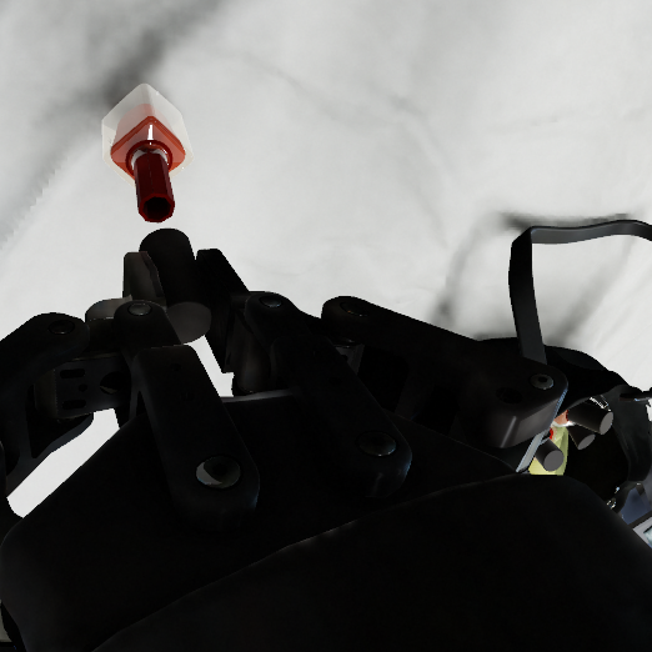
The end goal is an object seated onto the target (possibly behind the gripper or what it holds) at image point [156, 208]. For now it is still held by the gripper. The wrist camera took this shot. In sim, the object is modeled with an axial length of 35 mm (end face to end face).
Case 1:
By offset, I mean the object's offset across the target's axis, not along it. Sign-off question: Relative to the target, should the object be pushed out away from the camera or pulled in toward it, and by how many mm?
In toward the camera, 5 mm
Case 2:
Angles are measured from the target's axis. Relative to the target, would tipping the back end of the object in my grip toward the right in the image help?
No
